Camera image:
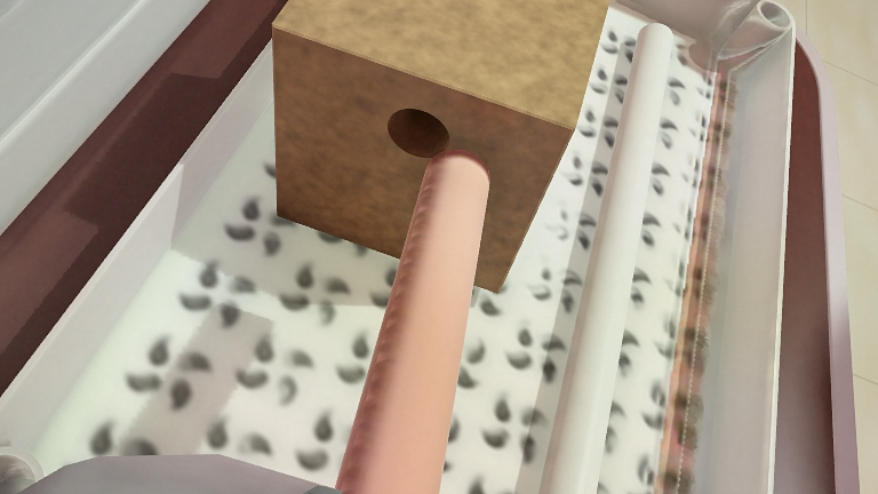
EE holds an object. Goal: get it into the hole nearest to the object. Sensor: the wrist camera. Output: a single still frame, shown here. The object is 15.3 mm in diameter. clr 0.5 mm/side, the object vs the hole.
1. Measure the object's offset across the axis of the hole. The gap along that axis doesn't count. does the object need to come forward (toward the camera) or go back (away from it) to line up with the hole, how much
back, 5.2 mm
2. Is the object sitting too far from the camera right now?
No
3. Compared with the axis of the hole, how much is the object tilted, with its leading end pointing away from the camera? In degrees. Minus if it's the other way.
14.8
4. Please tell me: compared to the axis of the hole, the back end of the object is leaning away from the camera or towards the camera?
Towards
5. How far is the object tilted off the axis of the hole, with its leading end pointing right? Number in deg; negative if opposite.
-4.1
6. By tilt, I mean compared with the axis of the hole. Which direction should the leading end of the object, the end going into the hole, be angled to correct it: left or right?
right
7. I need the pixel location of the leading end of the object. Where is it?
(457, 177)
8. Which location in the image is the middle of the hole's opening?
(418, 134)
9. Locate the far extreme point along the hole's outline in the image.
(411, 154)
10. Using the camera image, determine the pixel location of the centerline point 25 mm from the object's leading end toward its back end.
(442, 244)
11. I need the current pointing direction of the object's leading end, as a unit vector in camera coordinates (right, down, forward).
[0.15, -0.64, 0.76]
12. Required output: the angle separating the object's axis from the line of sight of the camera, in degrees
35.1
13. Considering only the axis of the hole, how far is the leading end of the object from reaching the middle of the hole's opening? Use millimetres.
12.5 mm
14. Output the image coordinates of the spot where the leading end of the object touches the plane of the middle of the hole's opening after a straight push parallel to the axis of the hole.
(471, 140)
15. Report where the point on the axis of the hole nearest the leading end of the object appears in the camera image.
(402, 169)
